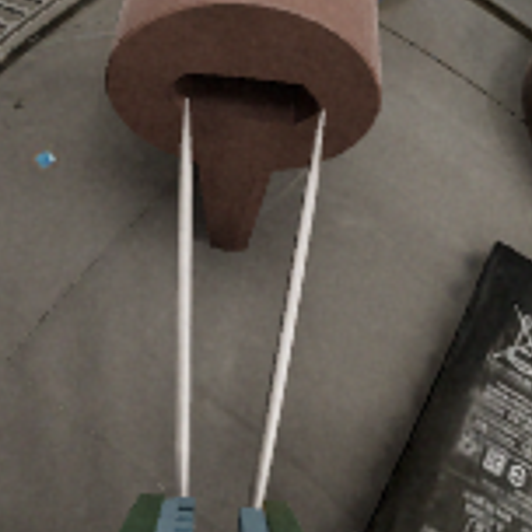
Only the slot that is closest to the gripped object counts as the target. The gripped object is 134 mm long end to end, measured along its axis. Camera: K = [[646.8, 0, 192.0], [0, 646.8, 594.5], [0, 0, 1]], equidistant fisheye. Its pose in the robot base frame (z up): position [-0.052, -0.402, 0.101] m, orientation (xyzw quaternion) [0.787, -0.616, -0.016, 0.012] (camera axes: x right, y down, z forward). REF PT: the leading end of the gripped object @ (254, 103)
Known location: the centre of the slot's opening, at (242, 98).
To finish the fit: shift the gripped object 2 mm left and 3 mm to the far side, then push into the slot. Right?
Not yet. Swing the gripped object's tail end 16° to the near side, pivoting on its leading end. Then make that move, and push it straight in.
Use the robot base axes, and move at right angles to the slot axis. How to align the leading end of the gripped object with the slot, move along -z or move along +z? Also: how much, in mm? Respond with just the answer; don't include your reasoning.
-z, 3 mm
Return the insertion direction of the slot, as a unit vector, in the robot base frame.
[0.99, 0.14, 0.00]
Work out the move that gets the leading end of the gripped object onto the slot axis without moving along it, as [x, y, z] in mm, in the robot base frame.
[-0.3, 1.8, -2.7]
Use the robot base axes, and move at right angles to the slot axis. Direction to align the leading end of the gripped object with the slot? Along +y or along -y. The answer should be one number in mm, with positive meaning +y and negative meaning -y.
2
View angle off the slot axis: 48°
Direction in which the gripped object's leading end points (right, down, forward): [0.09, -0.95, -0.31]
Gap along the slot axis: 3 mm
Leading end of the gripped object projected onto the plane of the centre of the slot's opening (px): (256, 88)
